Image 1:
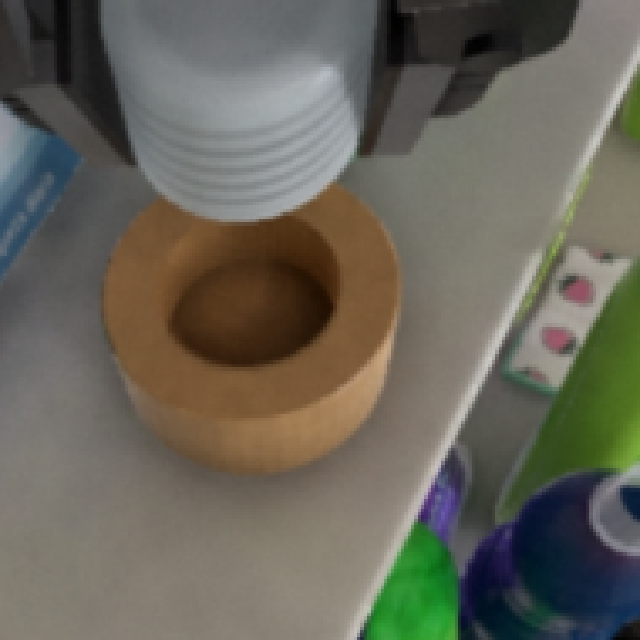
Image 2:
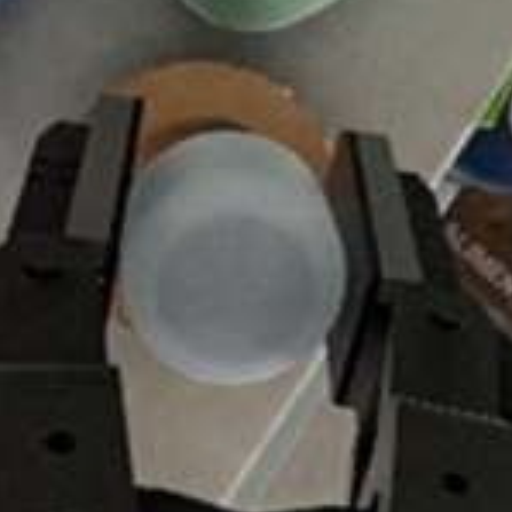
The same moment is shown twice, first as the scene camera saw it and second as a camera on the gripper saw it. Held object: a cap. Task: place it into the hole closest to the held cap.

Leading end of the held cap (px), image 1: [245, 109]
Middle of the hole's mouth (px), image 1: [247, 285]
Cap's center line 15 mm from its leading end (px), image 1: [237, 26]
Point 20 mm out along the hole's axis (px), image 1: [239, 204]
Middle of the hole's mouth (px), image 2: [200, 203]
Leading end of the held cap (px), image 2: [226, 229]
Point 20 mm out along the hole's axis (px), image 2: [207, 217]
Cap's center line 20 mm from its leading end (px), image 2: [233, 281]
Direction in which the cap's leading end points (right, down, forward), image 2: [-0.13, -0.22, 0.97]
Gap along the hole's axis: 36.7 mm
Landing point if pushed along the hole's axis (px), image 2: [211, 200]
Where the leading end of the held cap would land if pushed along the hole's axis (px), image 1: [258, 281]

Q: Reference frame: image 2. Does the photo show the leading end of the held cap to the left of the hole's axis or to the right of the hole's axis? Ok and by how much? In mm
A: Right, 1.9 mm

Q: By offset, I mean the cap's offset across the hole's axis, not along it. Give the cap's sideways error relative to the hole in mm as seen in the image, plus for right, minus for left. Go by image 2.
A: +1.9 mm

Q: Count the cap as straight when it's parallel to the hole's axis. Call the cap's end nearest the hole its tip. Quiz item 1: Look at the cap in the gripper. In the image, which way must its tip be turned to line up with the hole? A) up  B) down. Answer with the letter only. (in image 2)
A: B
